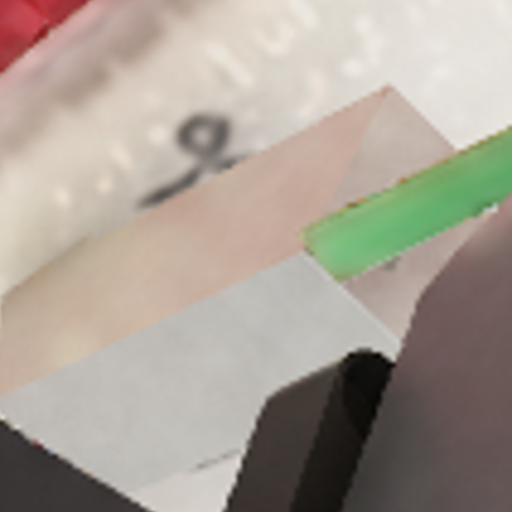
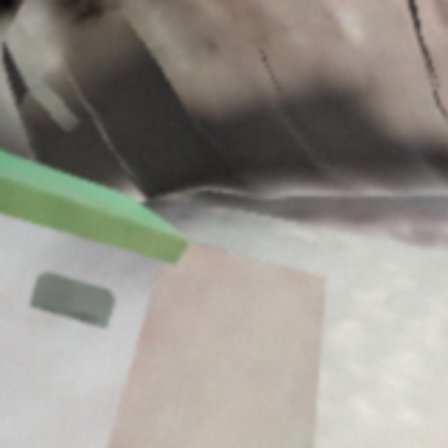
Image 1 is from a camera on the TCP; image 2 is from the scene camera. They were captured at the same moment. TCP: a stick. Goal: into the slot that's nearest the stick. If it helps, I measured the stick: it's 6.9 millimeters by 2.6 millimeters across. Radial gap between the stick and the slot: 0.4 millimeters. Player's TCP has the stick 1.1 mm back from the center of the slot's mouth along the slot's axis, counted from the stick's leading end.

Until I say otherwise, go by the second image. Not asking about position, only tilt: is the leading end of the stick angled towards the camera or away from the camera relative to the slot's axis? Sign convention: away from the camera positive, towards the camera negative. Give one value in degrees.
1
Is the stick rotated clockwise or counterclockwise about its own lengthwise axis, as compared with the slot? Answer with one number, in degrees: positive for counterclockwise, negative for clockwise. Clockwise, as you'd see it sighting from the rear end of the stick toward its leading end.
-21
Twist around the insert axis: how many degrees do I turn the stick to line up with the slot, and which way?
21°, counterclockwise
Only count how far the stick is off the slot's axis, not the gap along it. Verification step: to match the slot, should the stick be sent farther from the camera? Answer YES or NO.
YES
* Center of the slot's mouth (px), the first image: (372, 243)
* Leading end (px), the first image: (314, 254)
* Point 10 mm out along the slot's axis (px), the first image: (434, 214)
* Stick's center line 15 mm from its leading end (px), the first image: (408, 209)
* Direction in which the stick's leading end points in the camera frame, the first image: [-0.71, 0.39, 0.58]
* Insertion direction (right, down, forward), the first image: [-0.72, 0.40, 0.57]
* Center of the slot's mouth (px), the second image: (72, 299)
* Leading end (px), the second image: (156, 231)
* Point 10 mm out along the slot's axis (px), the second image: (33, 293)
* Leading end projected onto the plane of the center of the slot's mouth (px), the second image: (160, 232)
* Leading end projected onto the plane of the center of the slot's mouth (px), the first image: (308, 257)
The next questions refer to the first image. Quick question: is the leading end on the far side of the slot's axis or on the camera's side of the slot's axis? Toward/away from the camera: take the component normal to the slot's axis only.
Camera's side
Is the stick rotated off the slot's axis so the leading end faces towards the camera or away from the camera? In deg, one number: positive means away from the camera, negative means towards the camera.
1
